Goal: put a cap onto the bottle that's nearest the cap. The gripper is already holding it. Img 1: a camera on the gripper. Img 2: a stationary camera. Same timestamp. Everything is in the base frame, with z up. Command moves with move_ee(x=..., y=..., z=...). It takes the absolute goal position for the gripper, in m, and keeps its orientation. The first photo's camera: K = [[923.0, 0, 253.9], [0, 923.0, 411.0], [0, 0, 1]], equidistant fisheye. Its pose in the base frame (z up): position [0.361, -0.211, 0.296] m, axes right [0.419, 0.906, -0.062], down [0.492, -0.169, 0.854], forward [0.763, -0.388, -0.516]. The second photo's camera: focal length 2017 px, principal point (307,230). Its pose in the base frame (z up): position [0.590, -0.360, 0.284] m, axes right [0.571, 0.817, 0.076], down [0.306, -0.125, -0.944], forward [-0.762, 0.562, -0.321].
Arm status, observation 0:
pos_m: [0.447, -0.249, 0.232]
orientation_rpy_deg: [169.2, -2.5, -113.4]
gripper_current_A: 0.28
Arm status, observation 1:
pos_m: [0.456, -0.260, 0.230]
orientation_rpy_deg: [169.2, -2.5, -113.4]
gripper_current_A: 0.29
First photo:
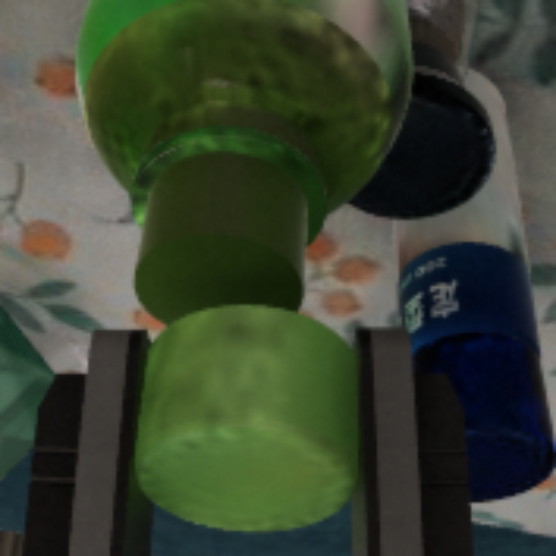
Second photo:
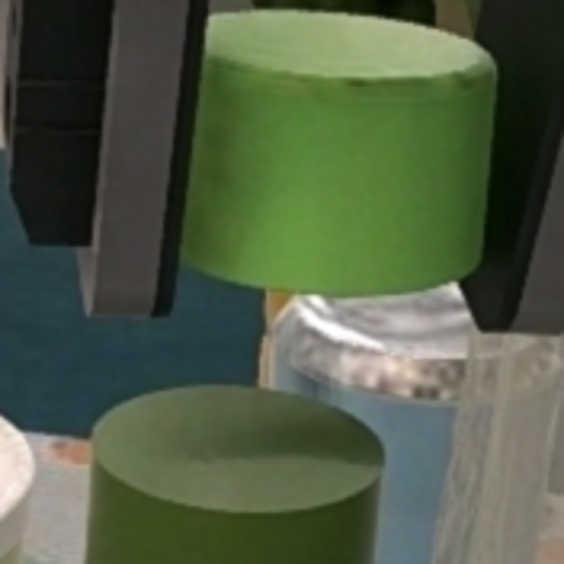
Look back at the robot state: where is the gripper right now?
[0.456, -0.260, 0.230]
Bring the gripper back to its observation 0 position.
move_ee(x=0.447, y=-0.249, z=0.232)
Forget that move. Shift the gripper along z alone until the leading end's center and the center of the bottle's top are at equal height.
move_ee(x=0.456, y=-0.260, z=0.213)
